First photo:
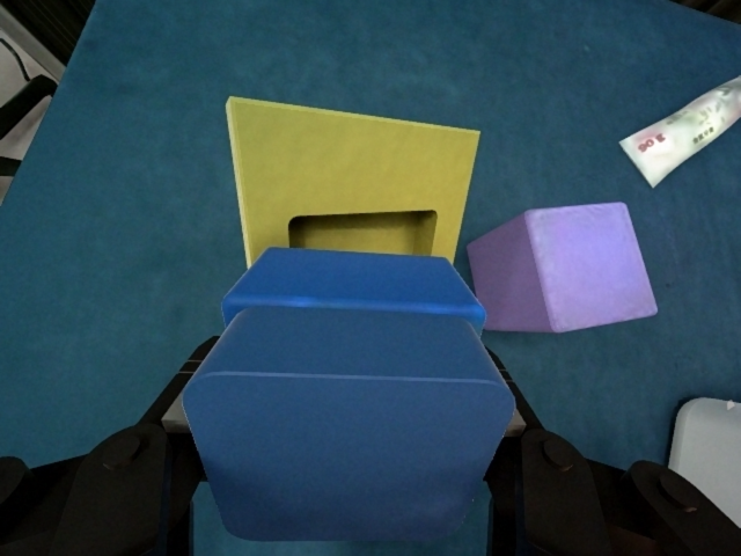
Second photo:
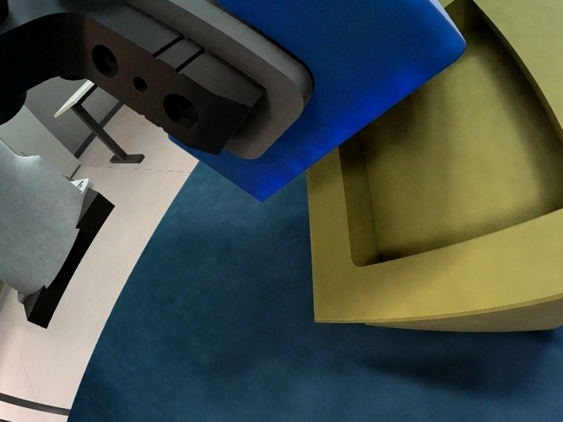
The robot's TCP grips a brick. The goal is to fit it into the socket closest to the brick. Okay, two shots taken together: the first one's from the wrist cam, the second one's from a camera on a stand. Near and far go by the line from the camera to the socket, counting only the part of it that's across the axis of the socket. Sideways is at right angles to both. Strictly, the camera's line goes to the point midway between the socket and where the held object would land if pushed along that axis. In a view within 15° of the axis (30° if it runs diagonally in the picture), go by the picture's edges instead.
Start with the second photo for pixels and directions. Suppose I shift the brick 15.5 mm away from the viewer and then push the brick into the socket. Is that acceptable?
No. That move goes the wrong way. Swing the brick's back end 11° toward the bottom of the picture and 24° toward the viewer, pivoting on its leading end. Move the brick 15.5 mm toward the viewer. Then push it straight in.
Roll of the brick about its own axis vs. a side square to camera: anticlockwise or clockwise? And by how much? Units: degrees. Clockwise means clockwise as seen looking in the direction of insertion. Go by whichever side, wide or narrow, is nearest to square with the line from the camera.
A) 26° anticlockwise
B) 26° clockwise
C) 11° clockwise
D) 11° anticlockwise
B
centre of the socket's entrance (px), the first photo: (368, 287)
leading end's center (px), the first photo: (354, 328)
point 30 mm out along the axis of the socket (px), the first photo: (407, 324)
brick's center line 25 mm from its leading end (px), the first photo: (352, 378)
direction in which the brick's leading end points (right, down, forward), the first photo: [-0.03, -0.45, 0.89]
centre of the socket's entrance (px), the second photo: (421, 123)
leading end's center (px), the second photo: (355, 80)
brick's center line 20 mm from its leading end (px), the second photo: (298, 34)
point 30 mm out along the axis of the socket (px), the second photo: (341, 71)
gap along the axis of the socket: 14.9 mm
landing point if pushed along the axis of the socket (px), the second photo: (389, 101)
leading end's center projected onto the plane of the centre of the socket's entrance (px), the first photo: (339, 309)
